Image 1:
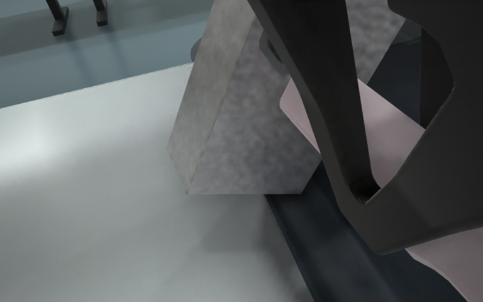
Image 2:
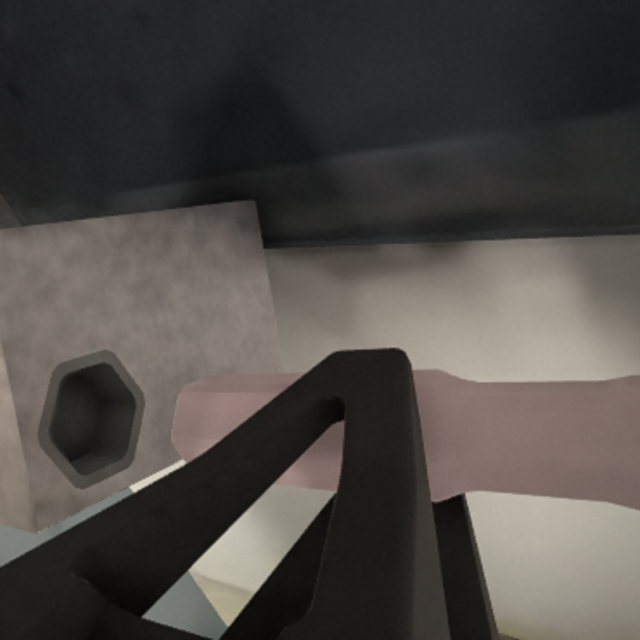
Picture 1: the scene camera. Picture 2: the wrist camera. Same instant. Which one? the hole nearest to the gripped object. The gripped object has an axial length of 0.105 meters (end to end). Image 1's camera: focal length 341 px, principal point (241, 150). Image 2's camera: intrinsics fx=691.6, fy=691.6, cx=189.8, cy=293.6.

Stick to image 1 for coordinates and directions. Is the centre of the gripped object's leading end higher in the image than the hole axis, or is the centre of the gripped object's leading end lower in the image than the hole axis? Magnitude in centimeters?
1.27 cm lower

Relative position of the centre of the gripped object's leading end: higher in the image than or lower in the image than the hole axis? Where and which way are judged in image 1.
lower

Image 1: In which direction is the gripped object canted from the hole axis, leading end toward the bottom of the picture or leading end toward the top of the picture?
up

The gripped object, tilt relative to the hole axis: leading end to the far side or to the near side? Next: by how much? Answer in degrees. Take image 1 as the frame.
1 degree to the near side

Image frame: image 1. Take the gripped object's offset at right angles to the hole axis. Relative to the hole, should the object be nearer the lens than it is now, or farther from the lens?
Farther

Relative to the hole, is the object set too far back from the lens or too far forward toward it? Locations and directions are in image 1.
Too far forward toward the lens, 1.2 mm.
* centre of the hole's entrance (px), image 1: (300, 32)
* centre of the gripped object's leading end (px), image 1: (309, 90)
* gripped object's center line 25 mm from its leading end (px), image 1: (361, 138)
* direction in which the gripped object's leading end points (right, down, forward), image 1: [-0.40, -0.62, 0.68]
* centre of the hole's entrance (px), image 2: (95, 417)
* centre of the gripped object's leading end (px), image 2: (201, 424)
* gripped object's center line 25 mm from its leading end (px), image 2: (296, 428)
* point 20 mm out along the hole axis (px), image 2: (154, 421)
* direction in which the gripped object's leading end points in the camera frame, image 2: [-0.74, 0.10, 0.66]
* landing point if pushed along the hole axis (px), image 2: (136, 420)
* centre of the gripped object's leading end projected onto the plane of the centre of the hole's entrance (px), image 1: (276, 62)

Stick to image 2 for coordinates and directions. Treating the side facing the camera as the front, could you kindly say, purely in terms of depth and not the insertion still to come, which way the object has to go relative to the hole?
Toward the front

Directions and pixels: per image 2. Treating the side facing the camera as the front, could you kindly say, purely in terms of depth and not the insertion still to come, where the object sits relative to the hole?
Behind it
